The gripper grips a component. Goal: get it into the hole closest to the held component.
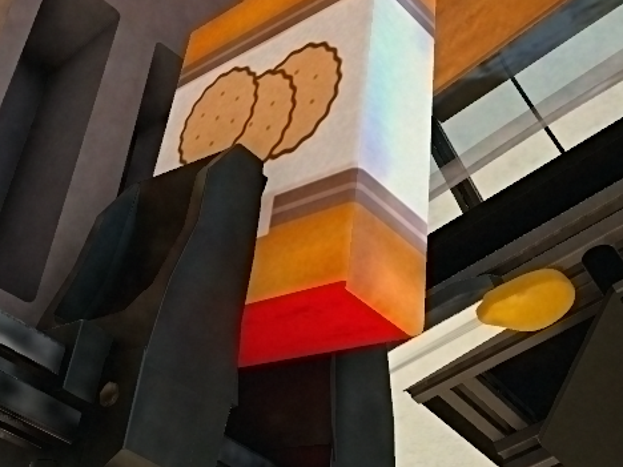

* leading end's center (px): [184, 187]
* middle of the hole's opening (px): [158, 188]
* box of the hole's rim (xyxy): [81, 39, 215, 374]
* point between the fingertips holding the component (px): [252, 222]
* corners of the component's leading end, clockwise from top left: [189, 30], [243, 75], [179, 381], [105, 339]
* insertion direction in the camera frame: [-0.60, 0.38, 0.70]
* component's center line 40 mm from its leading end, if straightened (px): [351, 98]
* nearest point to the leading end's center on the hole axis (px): [185, 173]
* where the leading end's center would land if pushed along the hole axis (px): [158, 202]

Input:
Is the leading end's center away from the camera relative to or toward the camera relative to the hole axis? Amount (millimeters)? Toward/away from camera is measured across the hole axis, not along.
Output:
toward, 2.1 mm

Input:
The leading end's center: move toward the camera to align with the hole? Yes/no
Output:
no

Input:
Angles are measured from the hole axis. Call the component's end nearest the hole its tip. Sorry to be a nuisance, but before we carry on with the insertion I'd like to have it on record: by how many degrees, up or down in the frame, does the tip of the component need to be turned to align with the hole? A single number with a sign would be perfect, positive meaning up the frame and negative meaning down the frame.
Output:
-4°

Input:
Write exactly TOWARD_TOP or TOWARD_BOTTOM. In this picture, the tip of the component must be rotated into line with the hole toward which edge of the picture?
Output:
TOWARD_BOTTOM
